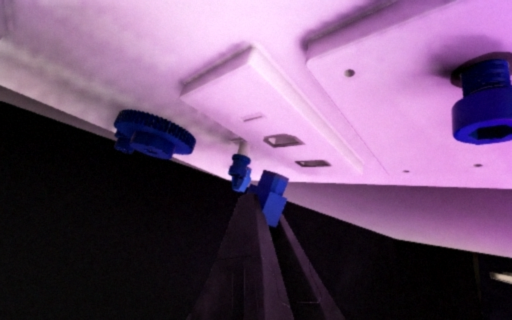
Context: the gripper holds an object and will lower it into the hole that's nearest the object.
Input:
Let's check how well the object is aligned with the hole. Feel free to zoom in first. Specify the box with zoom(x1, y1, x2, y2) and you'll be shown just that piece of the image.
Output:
zoom(230, 120, 340, 230)
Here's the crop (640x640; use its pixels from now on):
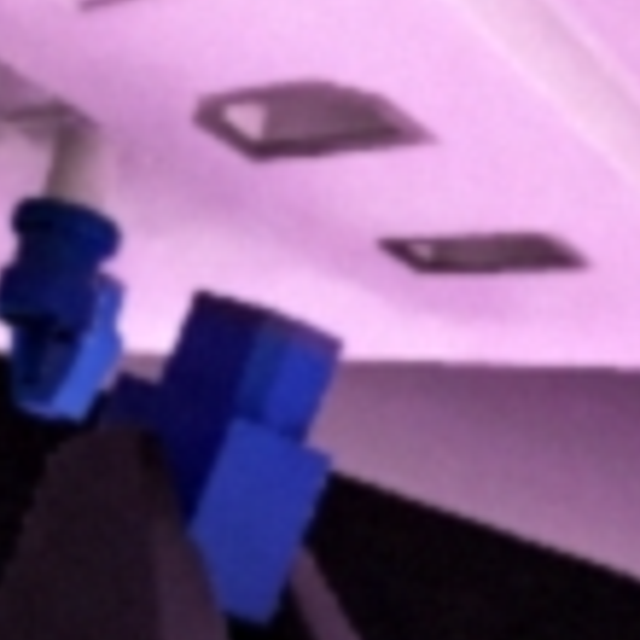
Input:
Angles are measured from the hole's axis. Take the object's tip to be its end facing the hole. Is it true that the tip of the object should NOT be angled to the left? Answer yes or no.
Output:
no
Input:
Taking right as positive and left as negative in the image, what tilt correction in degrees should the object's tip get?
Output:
-10.2°
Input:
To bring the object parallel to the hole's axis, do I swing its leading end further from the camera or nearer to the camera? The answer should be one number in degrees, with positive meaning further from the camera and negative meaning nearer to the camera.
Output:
9.4
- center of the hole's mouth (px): (299, 122)
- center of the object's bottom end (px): (262, 312)
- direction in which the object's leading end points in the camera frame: [0.39, -0.92, 0.11]
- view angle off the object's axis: 84.8°
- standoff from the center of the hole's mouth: 19.5 mm
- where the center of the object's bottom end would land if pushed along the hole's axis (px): (301, 129)
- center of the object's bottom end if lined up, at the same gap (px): (260, 306)
